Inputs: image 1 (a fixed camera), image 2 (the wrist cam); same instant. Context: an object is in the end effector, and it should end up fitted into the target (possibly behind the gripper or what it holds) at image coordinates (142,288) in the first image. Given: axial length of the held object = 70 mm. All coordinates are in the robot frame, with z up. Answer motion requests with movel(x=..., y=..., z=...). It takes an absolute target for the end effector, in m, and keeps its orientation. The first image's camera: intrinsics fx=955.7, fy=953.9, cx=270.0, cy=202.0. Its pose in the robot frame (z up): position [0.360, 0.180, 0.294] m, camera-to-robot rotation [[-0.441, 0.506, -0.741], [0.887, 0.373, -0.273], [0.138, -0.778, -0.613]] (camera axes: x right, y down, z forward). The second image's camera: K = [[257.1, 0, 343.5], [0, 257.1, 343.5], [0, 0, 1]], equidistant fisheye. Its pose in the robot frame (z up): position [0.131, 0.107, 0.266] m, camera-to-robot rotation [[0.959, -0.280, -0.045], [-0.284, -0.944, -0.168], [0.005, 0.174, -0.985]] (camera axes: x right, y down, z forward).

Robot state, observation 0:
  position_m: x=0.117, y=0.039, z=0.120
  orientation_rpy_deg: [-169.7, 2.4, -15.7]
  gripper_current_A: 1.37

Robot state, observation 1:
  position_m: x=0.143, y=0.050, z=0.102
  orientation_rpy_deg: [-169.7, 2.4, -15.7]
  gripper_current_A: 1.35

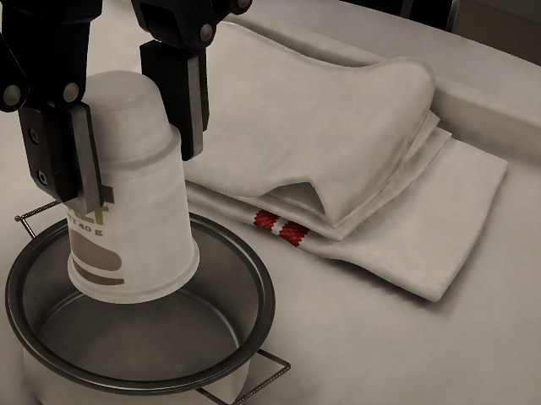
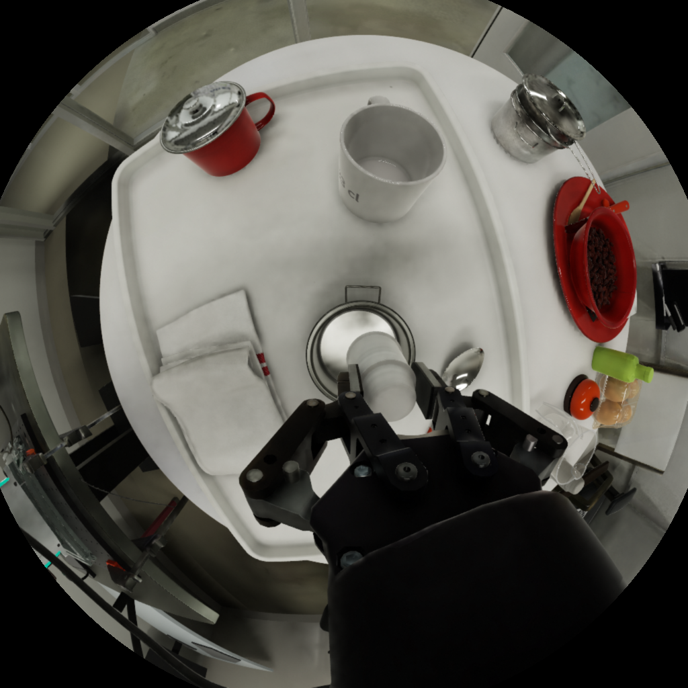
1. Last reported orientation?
[-169.7, 2.4, -15.7]

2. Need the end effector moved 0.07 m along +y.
movel(x=0.143, y=0.120, z=0.102)

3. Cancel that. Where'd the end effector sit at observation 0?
x=0.117, y=0.039, z=0.120
